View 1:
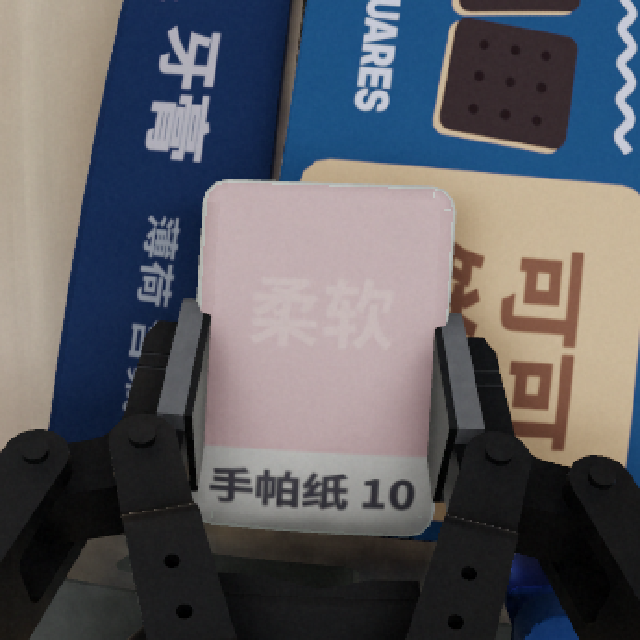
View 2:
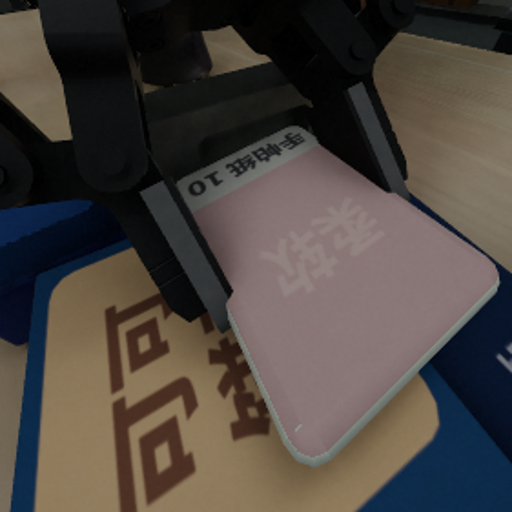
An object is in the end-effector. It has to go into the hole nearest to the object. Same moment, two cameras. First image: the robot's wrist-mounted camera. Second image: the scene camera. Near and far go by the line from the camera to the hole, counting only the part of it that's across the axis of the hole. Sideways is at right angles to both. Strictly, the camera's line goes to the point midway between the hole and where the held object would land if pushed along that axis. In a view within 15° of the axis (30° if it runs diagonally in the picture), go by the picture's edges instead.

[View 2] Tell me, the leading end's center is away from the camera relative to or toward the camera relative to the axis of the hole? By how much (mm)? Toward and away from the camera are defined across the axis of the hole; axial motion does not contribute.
9.5 mm toward

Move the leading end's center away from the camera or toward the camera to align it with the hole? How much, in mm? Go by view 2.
9.5 mm away

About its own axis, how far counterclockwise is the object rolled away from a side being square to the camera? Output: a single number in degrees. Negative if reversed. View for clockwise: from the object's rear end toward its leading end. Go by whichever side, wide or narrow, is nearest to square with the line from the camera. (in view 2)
-16.4

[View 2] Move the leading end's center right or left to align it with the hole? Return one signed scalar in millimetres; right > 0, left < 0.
12.6

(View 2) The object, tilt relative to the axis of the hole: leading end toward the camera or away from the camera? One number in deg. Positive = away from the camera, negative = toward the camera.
-0.9

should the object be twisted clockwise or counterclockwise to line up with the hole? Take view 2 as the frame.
clockwise

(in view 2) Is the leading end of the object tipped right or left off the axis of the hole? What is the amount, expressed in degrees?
0.8° right
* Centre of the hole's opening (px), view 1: (238, 571)
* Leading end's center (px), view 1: (308, 525)
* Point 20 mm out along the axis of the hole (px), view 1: (243, 488)
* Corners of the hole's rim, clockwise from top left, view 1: (108, 568), (142, 543), (361, 567), (353, 598)
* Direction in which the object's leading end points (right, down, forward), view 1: [-0.07, 0.98, -0.20]
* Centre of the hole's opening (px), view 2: (259, 143)
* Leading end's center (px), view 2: (241, 169)
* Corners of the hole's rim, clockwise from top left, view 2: (196, 140), (311, 101), (306, 146), (207, 186)
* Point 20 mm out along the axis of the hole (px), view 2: (285, 168)
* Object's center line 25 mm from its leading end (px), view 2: (276, 212)
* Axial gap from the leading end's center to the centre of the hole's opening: 13.2 mm
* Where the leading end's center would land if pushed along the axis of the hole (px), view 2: (227, 151)
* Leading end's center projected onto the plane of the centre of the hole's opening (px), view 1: (305, 580)
